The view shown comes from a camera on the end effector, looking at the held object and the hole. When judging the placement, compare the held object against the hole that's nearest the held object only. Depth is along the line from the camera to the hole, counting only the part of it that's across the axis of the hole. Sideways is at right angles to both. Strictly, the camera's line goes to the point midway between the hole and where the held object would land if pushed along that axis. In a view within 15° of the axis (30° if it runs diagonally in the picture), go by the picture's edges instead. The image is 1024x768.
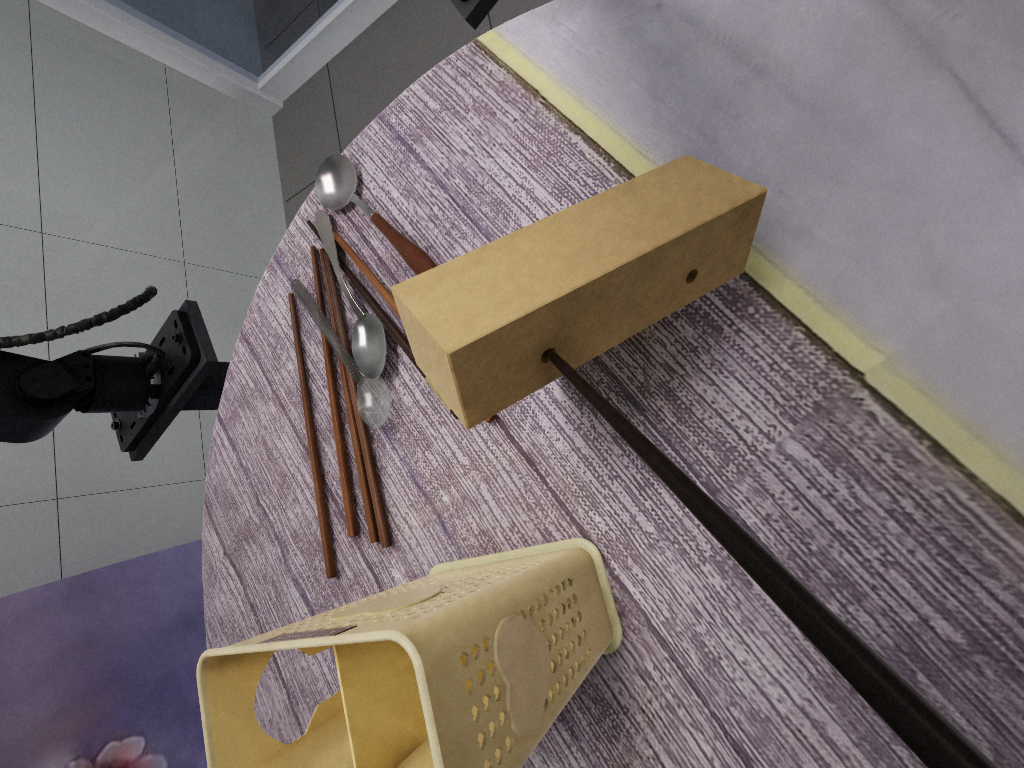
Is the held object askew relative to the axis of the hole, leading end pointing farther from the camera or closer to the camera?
farther
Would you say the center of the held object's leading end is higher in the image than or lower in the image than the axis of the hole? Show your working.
Leading end at x=551, y=355, hole at x=548, y=355
Gap along the axis ≈ 1.3 mm
Pushed straight in, it lands at x=549, y=353
Its miss has a component of 2.6 px up in the image
Scale that way ≈ 2.76 px/mm
Offset = 2.6 / 2.76 = 0.9 mm
Answer: higher
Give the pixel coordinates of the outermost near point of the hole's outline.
x=544, y=351
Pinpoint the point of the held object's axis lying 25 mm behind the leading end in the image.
x=586, y=390
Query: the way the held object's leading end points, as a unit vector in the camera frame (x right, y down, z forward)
[-0.39, -0.50, 0.78]
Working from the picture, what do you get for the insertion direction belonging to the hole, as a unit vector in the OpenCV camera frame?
[-0.55, -0.58, 0.60]
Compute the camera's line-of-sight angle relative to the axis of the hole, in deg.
54
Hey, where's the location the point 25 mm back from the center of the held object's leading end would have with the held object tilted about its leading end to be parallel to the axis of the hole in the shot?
x=596, y=396
